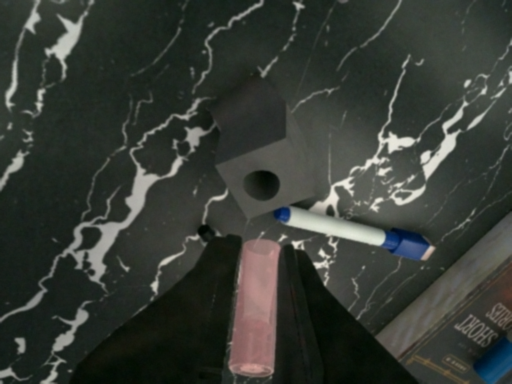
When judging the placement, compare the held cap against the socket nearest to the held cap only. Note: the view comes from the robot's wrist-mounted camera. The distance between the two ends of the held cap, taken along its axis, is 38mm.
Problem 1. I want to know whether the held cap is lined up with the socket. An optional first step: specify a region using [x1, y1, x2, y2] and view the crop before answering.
[130, 104, 410, 384]
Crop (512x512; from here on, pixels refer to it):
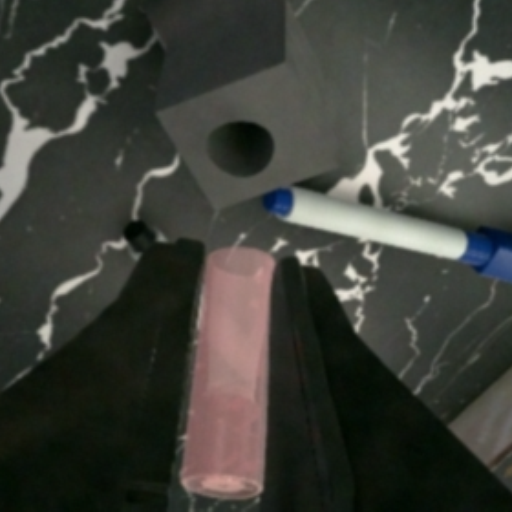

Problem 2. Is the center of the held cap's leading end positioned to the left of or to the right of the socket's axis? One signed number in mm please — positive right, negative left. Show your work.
Leading end at (242, 262), socket at (240, 148)
Gap along the axis ≈ 33.5 mm
Pushed straight in, it lands at (249, 150)
Its miss has a component of 8.4 px right
Scale that way ≈ 5.04 px/mm
Offset = 8.4 / 5.04 = 1.7 mm
=> 1.7

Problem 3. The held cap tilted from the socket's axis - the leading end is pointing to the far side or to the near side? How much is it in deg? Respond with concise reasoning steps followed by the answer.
Leading end at (242, 262)
30 mm back along its center line: (227, 433)
If it were straight, that would be at (233, 396)
The difference has a component of 48.4 px to the far side
At about 4.37 px/mm, that's 48.4 / 4.37 = 11.1 mm
Its back end leans asin(11.1 / 30) = 22° that way, so its leading end points to the near side
=> Near side, 22 degrees
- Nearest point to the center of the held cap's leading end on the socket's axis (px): (232, 260)
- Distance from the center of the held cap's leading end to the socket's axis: 1.7 mm
